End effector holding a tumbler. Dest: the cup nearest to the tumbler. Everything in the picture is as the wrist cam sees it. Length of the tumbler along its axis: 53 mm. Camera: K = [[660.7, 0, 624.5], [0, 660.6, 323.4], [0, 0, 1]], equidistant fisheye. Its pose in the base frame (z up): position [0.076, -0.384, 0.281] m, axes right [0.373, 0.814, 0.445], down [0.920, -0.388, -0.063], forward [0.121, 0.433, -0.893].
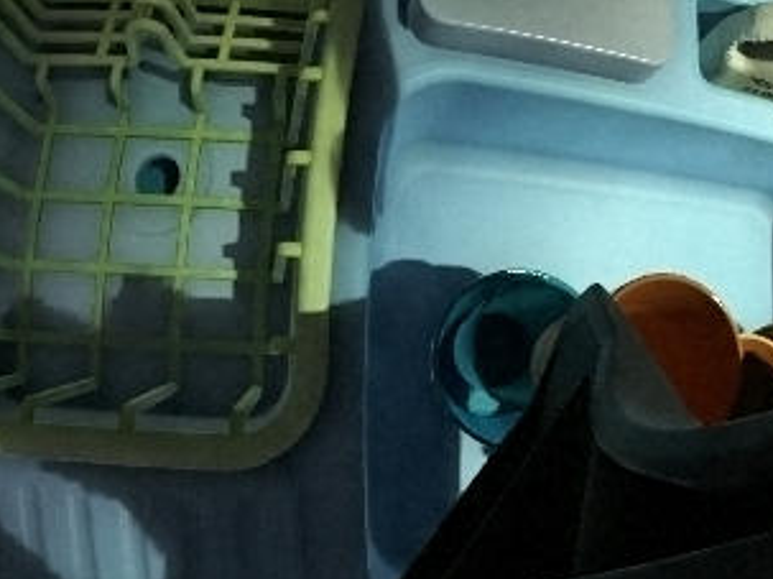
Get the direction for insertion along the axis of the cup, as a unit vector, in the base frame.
[0.00, 0.00, -1.00]
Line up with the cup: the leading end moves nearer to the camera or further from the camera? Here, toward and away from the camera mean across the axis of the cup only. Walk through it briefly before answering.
Leading end at [578, 367], cup at [537, 345]
Gap along the axis ≈ 6.9 mm
Pushed straight in, it lands at [569, 367]
Its miss has a component of 31.2 px further from the camera
Scale that way ≈ 3.13 px/mm
Offset = 31.2 / 3.13 = 10.0 mm
So: nearer
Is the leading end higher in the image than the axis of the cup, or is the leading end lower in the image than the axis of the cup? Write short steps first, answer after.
Leading end at [578, 367], cup at [537, 345]
Gap along the axis ≈ 6.9 mm
Pushed straight in, it lands at [569, 367]
Its miss has a component of 24.0 px toward the bottom of the picture
Scale that way ≈ 3.34 px/mm
Offset = 24.0 / 3.34 = 7.2 mm
So: lower
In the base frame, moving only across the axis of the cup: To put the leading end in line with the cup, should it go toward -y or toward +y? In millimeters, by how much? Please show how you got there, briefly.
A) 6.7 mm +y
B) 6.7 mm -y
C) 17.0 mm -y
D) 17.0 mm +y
Move toward the bottom of the picture ≈ -7.2 mm, along [0.93, -0.36, 0.00]
Move further from the camera ≈ -10.0 mm, along [0.36, 0.93, 0.00]
y: -7.2 × -0.36 + -10.0 × 0.93 = -6.7 mm
So: B
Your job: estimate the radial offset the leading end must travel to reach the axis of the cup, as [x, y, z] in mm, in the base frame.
[-10.3, -6.7, 0.0]
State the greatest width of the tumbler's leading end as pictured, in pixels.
103
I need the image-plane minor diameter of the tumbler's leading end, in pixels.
95
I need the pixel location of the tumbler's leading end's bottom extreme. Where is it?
[581, 419]
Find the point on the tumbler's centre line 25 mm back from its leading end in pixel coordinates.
[616, 366]
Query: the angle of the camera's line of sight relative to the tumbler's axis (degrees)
23
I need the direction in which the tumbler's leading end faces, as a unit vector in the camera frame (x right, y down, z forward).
[-0.45, 0.07, 0.89]
